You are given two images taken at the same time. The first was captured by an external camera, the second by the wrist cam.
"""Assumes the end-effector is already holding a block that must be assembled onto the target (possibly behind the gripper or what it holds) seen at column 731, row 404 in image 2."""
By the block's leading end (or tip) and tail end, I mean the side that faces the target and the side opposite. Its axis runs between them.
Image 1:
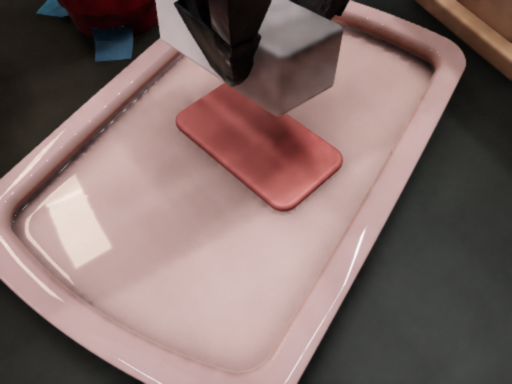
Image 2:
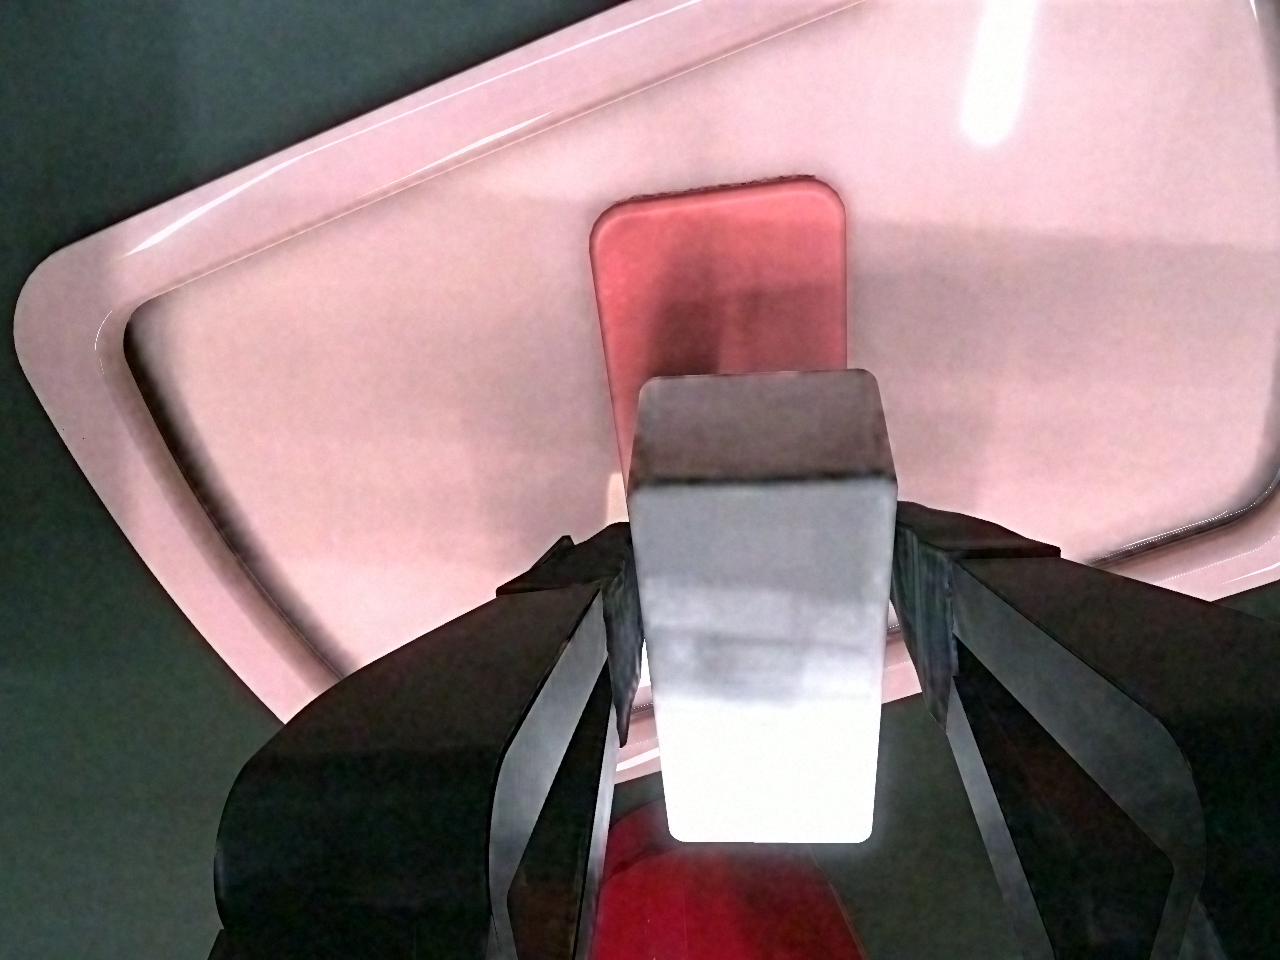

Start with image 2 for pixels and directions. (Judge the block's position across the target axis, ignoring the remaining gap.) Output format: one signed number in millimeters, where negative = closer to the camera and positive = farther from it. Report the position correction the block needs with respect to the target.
-7.5
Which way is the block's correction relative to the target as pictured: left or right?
Right
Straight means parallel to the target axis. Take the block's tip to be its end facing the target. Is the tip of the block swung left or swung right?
It's swung right.
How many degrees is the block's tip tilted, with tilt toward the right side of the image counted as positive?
8°
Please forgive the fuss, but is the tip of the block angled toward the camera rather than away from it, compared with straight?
Yes
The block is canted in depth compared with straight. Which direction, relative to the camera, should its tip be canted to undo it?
Away from the camera
